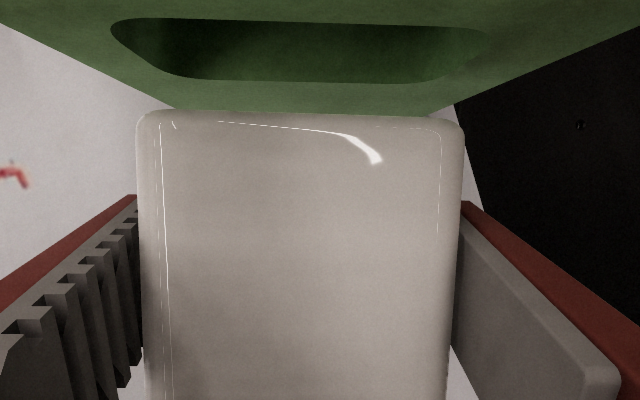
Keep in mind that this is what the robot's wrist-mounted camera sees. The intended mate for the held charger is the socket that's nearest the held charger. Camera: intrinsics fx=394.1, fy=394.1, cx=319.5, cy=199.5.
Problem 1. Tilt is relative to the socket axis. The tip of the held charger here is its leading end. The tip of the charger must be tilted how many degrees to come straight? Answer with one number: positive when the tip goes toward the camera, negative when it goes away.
-3°
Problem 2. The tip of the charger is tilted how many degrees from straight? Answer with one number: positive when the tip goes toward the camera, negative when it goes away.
+3°
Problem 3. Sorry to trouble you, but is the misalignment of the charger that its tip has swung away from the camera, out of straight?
No
